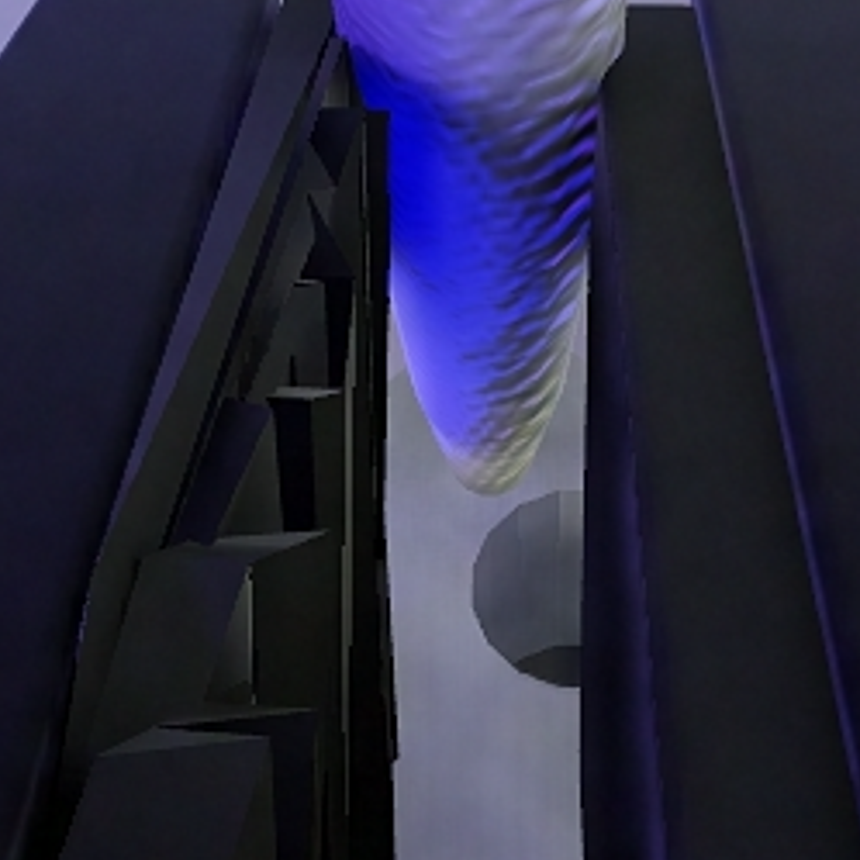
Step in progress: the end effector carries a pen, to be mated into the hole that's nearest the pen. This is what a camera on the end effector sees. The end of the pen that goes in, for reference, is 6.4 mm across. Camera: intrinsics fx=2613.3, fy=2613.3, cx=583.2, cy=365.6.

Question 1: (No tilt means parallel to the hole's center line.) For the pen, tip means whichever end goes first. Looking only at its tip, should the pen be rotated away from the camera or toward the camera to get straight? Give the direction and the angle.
Toward the camera, 7°

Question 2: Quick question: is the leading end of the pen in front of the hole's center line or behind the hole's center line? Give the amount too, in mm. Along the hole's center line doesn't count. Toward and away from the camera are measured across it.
4 mm behind

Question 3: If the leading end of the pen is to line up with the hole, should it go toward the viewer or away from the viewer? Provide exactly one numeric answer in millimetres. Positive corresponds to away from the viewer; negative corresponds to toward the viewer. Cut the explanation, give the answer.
-4

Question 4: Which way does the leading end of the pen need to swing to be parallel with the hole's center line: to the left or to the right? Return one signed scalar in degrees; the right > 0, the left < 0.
+1

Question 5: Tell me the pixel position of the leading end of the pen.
(490, 463)

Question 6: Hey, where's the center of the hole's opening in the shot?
(580, 586)

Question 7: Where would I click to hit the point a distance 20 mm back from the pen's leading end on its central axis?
(487, 250)

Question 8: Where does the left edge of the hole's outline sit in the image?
(469, 587)

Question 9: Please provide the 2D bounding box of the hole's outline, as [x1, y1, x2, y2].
[471, 490, 689, 687]

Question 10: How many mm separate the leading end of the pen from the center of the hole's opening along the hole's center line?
4 mm

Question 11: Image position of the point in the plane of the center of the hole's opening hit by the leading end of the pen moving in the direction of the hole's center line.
(491, 506)
